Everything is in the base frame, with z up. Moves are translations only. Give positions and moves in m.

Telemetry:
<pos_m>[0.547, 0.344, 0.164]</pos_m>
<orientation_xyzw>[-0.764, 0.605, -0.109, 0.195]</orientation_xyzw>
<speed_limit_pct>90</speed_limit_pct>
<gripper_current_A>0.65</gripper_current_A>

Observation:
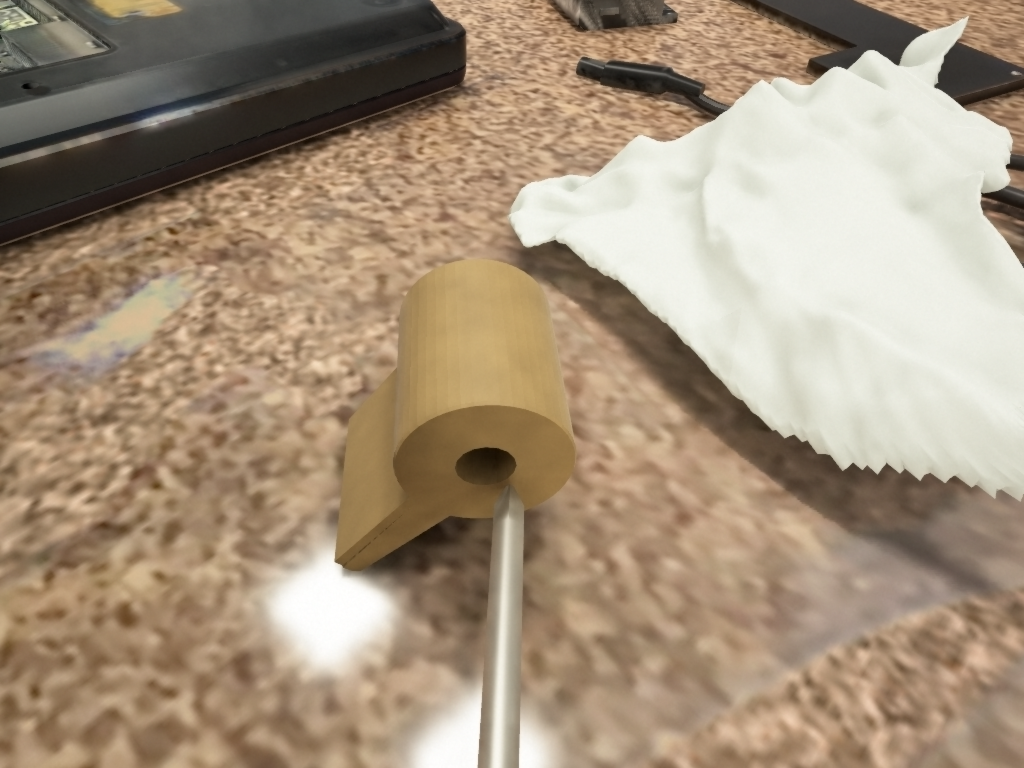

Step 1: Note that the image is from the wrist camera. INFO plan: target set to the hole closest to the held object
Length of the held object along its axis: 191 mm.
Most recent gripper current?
0.65 A
